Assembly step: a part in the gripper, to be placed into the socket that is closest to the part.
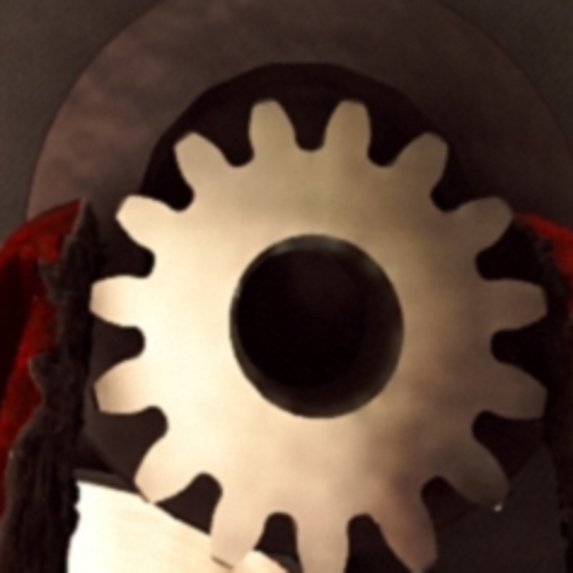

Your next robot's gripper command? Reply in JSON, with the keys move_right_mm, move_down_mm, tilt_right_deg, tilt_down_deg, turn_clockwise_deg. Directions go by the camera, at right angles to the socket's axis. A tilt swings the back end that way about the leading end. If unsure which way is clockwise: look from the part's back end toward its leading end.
{"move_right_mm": 1.4, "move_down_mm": -10.0, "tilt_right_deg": 1, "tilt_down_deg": 1, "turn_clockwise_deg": 0}
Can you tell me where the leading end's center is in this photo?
(299, 317)
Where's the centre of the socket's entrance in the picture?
(305, 231)
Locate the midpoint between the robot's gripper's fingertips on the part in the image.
(302, 262)
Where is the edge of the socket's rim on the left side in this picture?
(131, 231)
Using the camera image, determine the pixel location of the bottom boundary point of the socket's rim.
(312, 423)
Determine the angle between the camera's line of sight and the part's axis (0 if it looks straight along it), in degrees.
3
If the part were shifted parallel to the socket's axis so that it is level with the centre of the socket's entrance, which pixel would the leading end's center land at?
(297, 316)
